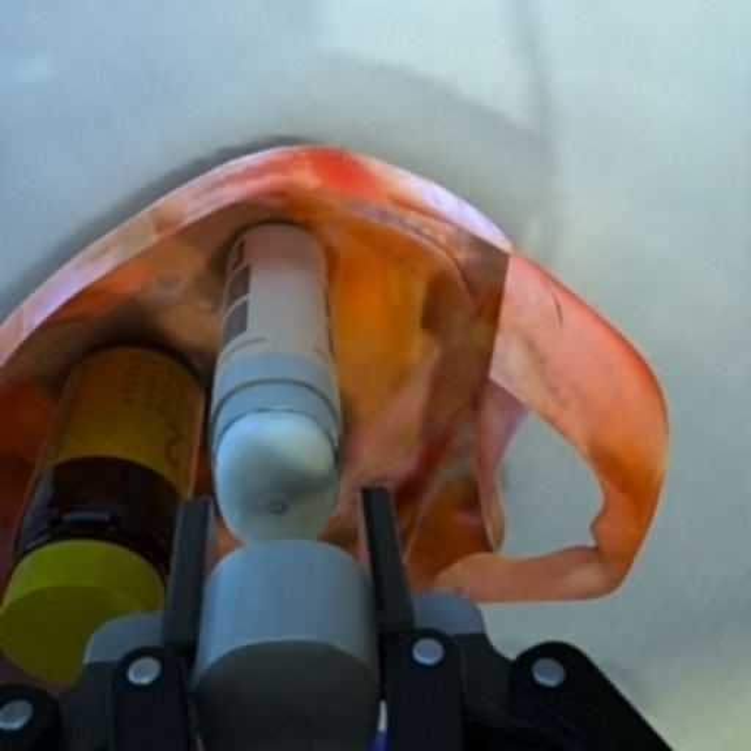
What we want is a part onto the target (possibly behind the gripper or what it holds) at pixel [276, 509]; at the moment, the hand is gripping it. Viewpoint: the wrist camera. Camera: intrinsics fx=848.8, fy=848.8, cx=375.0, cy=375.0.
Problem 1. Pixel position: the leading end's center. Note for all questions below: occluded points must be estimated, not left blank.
(289, 620)

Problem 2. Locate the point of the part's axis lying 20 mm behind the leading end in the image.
(288, 717)

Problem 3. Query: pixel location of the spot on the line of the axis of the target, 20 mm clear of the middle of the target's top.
(275, 579)

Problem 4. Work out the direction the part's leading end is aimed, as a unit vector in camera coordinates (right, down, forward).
[-0.07, -0.58, 0.81]

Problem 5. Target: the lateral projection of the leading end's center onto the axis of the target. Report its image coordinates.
(274, 627)

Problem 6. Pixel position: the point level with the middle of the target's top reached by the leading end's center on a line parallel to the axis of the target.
(289, 503)

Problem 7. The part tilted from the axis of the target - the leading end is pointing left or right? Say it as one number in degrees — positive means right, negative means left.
1

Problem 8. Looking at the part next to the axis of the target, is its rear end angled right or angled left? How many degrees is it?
left, 1°

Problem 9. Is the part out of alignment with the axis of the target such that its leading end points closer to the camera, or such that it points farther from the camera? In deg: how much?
closer, 1°

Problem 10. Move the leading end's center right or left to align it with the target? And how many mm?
left, 3 mm

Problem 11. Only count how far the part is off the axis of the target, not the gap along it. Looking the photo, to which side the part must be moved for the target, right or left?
Left

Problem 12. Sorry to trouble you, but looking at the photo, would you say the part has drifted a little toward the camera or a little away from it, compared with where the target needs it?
toward

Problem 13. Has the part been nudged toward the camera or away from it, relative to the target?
Toward it

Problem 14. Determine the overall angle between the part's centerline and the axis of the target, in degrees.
1°
